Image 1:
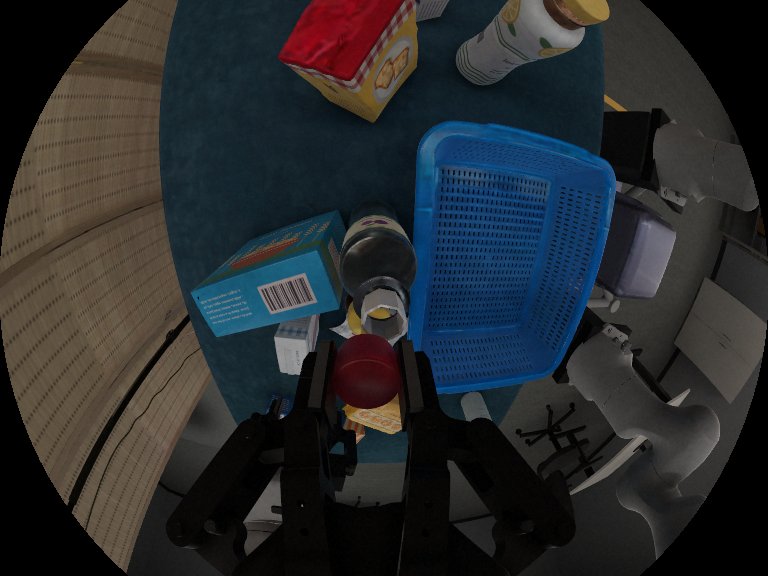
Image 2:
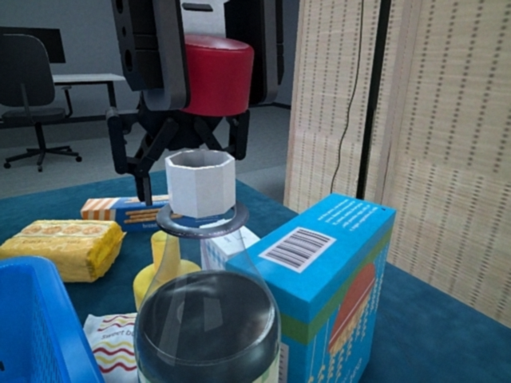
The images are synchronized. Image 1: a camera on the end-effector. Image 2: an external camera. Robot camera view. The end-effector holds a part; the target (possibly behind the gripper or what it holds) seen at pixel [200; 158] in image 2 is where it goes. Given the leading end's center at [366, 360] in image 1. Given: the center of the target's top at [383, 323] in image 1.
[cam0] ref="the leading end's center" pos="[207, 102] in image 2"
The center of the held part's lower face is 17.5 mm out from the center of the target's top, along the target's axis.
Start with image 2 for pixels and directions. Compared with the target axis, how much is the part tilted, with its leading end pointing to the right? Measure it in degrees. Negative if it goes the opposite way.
-5

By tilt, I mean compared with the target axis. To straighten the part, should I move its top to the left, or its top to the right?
Top to the left

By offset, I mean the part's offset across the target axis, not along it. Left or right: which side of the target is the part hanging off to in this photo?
right

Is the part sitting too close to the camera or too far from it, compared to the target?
Too far

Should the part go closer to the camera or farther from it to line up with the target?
Closer

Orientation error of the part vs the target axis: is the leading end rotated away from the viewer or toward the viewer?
Away
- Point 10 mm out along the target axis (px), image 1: [385, 335]
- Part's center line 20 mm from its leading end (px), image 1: [366, 384]
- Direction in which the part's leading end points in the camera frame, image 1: [-0.06, -0.28, 0.96]
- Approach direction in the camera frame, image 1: [-0.06, -0.46, 0.88]
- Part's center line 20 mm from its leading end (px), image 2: [211, 43]
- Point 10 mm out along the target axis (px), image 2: [198, 130]
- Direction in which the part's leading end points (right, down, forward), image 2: [-0.12, 0.85, 0.51]
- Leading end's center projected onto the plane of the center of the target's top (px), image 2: [209, 148]
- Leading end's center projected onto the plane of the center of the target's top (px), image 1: [366, 338]
